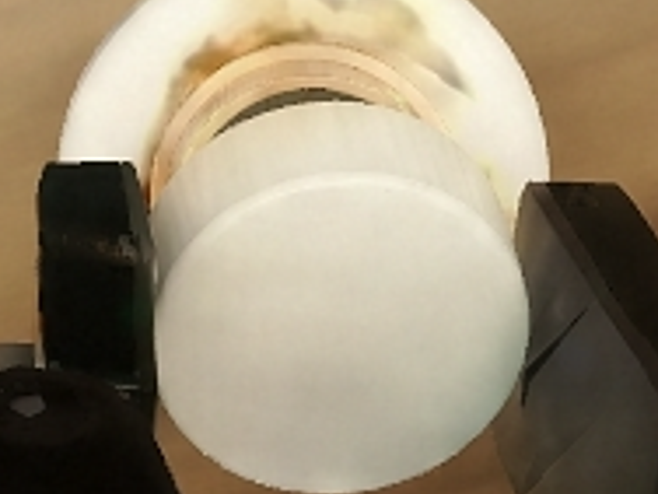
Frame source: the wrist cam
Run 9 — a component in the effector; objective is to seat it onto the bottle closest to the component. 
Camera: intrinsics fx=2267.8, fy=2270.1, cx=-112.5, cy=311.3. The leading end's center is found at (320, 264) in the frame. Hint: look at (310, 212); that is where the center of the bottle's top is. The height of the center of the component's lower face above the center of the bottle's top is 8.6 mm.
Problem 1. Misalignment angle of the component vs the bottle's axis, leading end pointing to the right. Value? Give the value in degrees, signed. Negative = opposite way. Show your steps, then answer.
Leading end at (320, 264)
10 mm back along its center line: (336, 334)
If it were straight, that would be at (326, 283)
The difference has a component of 12.5 px to the right
At about 14.51 px/mm, that's 12.5 / 14.51 = 0.9 mm
Its rear end leans asin(0.9 / 10) = 5° that way, so its leading end points to the left
Answer: -5
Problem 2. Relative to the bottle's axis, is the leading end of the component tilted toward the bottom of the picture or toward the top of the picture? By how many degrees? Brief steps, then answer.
Leading end at (320, 264)
10 mm back along its center line: (336, 334)
If it were straight, that would be at (326, 283)
The difference has a component of 52.5 px toward the bottom of the picture
At about 14.11 px/mm, that's 52.5 / 14.11 = 3.7 mm
Its rear end leans asin(3.7 / 10) = 22° that way, so its leading end points toward the top of the picture
Answer: up, 22°
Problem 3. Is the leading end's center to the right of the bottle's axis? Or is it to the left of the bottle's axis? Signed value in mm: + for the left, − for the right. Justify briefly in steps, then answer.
Leading end at (320, 264), bottle at (310, 212)
Gap along the axis ≈ 8.6 mm
Pushed straight on, it lands at (316, 250)
Its miss has a component of 6.6 px to the right
Scale that way ≈ 13.06 px/mm
Offset = 6.6 / 13.06 = 0.5 mm
Answer: -0.5
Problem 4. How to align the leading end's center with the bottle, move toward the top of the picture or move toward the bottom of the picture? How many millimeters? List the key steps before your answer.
Leading end at (320, 264), bottle at (310, 212)
Gap along the axis ≈ 8.6 mm
Pushed straight on, it lands at (316, 250)
Its miss has a component of 38.4 px toward the bottom of the picture
Scale that way ≈ 12.79 px/mm
Offset = 38.4 / 12.79 = 3.0 mm
Answer: up, 3.0 mm
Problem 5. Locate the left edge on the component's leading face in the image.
(136, 269)
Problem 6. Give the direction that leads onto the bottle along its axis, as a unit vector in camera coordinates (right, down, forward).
[0.15, -0.15, 0.98]
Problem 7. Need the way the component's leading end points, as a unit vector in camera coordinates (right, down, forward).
[0.05, -0.51, 0.86]
